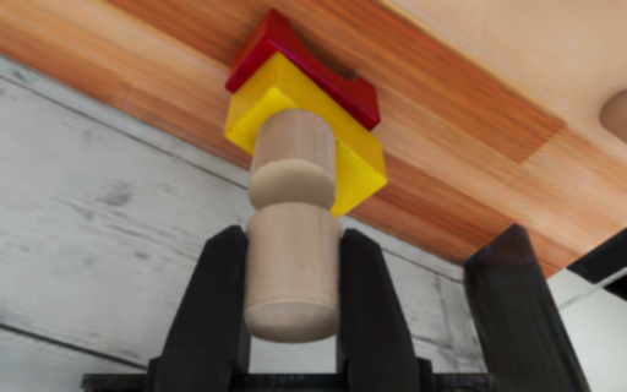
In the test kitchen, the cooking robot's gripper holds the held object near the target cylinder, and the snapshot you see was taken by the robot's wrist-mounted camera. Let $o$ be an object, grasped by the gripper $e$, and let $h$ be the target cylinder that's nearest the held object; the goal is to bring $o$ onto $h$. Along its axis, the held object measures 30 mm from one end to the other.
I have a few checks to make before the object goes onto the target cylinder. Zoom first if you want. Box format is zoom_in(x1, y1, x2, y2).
zoom_in(160, 102, 450, 392)
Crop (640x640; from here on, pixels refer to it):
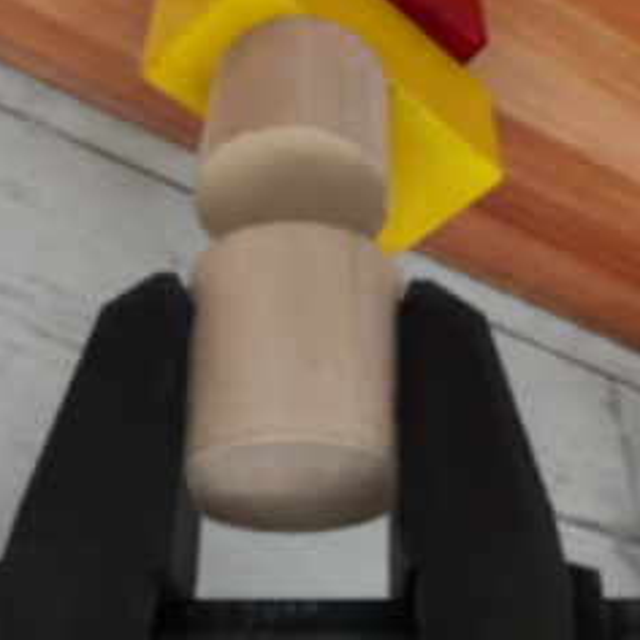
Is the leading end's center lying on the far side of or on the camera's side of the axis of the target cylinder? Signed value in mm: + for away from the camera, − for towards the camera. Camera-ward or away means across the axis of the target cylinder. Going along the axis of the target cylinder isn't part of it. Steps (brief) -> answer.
Leading end at (295, 282), target cylinder at (291, 205)
Gap along the axis ≈ 13.0 mm
Pushed straight on, it lands at (299, 218)
Its miss has a component of 13.1 px away from the camera
Scale that way ≈ 5.12 px/mm
Offset = 13.1 / 5.12 = 2.6 mm
Final answer: 2.6
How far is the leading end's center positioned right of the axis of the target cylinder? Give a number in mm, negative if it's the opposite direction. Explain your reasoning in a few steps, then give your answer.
Leading end at (295, 282), target cylinder at (291, 205)
Gap along the axis ≈ 13.0 mm
Pushed straight on, it lands at (299, 218)
Its miss has a component of 9.0 px right
Scale that way ≈ 6.9 px/mm
Offset = 9.0 / 6.9 = 1.3 mm
Final answer: 1.3
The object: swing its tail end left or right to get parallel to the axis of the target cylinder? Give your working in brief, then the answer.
Leading end at (295, 282)
30 mm back along its center line: (292, 491)
If it were straight, that would be at (283, 466)
The difference has a component of 11.0 px right
At about 8.5 px/mm, that's 11.0 / 8.5 = 1.3 mm
Its tail end leans asin(1.3 / 30) = 2° that way, so its leading end points left
Final answer: Left
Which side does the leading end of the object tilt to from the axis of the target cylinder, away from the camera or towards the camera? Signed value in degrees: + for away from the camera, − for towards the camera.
-11
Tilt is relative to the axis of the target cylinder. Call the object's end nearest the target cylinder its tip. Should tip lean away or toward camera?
away
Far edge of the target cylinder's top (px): (286, 274)
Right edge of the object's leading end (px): (400, 285)
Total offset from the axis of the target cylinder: 2.9 mm
